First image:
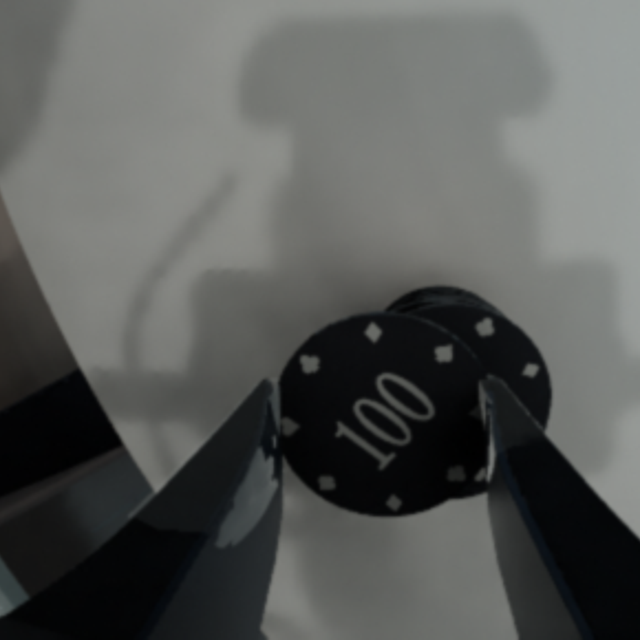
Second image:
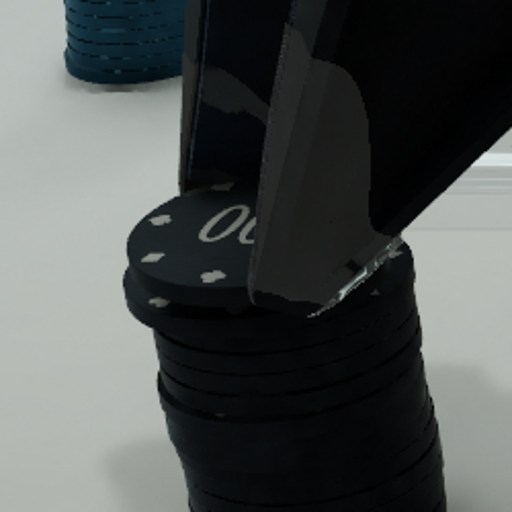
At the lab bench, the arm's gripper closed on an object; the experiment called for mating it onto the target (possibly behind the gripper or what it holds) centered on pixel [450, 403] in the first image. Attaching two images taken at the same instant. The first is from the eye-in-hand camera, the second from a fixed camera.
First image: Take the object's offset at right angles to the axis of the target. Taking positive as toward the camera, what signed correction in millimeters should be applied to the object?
-0.8 mm
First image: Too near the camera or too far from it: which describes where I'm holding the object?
Too near the camera.
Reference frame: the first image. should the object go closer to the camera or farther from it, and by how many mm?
farther from the camera, 0.8 mm
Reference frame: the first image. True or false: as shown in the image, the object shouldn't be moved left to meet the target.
True
